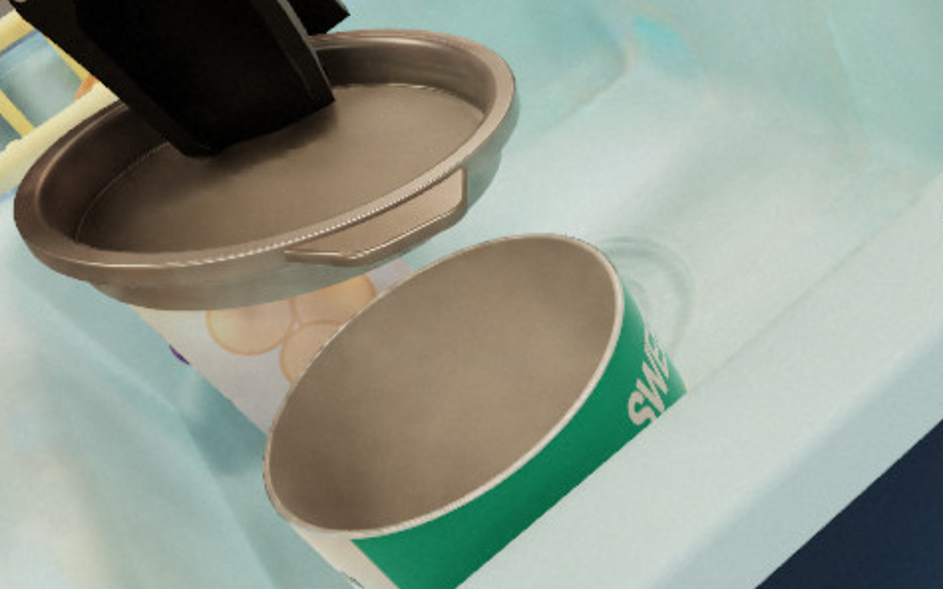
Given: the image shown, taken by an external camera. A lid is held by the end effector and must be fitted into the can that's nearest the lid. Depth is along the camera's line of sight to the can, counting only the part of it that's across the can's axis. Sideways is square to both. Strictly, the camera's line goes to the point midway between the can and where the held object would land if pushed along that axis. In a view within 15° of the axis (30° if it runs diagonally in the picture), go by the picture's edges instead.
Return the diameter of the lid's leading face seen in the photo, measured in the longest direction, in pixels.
439 px
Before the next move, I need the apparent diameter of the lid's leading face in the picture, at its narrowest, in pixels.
184 px
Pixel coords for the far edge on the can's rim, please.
(380, 295)
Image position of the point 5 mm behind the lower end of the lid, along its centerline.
(281, 156)
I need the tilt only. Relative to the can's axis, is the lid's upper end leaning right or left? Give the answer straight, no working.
Right
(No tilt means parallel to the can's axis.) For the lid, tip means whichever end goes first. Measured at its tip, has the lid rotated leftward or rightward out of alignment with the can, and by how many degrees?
Leftward, 16°
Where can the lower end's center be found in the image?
(295, 190)
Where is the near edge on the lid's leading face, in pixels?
(360, 277)
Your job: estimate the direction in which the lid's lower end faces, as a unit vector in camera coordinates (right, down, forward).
[0.12, 0.78, 0.61]
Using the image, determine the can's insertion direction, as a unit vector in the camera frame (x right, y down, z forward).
[0.37, 0.67, 0.64]
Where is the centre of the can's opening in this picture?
(438, 369)
